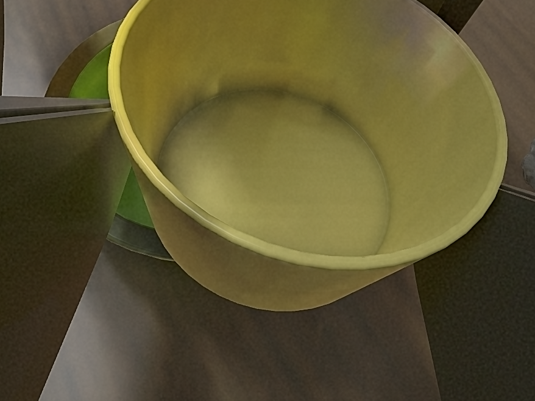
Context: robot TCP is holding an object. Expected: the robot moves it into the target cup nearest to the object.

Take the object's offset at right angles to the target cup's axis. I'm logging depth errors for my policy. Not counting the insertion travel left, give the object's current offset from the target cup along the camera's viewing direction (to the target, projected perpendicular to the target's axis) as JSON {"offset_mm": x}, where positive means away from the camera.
{"offset_mm": -14}

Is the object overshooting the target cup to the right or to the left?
right

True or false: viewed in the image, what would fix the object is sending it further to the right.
False

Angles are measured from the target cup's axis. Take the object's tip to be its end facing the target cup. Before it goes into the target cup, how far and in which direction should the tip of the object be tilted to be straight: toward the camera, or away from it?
7° away from the camera

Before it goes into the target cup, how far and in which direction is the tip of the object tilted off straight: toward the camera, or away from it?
7° toward the camera
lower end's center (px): (275, 184)
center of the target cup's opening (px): (192, 115)
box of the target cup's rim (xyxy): [66, 24, 307, 232]
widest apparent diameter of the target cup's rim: 243 px
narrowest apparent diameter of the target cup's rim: 207 px
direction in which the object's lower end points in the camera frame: [-0.20, 0.62, 0.76]
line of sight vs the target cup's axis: 31°
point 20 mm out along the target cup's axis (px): (201, 55)
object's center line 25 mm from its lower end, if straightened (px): (314, 108)
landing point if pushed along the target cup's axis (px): (264, 205)
